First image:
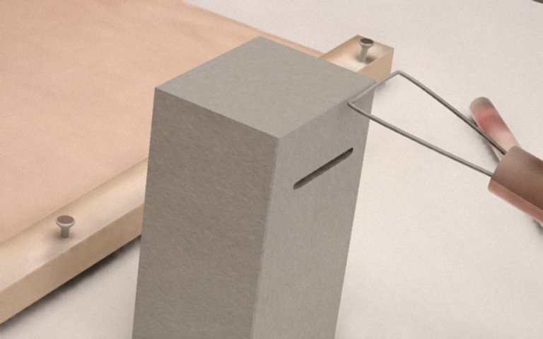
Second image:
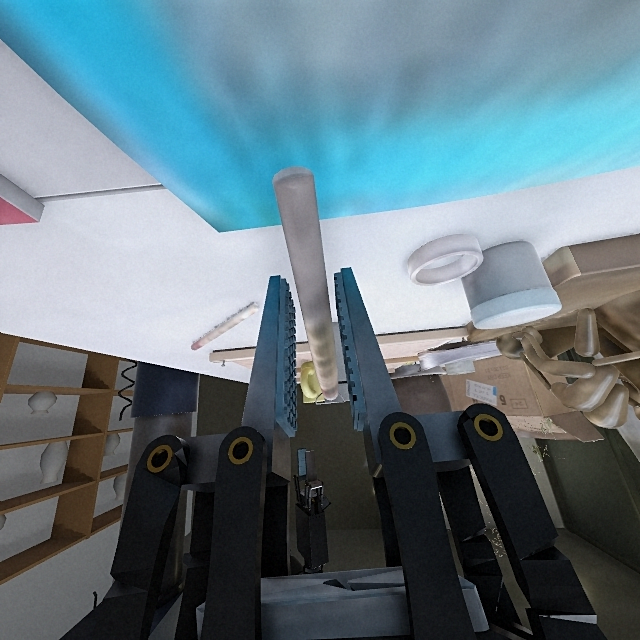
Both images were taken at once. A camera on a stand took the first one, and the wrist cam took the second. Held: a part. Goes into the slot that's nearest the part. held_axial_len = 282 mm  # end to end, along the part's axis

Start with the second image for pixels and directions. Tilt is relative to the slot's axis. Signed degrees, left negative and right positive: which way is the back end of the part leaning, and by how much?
-3°

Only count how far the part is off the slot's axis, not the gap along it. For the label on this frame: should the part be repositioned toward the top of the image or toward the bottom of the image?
Top

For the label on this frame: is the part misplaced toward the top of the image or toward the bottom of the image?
Bottom

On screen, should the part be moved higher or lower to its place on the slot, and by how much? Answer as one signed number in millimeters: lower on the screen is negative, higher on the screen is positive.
+25.2 mm

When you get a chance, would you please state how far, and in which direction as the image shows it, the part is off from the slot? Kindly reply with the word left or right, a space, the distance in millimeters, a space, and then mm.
left 19.2 mm

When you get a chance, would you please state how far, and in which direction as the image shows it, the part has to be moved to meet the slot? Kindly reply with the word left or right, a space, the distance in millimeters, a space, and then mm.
right 19.2 mm

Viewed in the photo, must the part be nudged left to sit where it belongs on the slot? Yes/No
No

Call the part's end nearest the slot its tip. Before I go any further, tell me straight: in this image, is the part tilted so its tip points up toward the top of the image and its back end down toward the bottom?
No

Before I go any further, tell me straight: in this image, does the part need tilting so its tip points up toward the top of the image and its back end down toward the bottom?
Yes
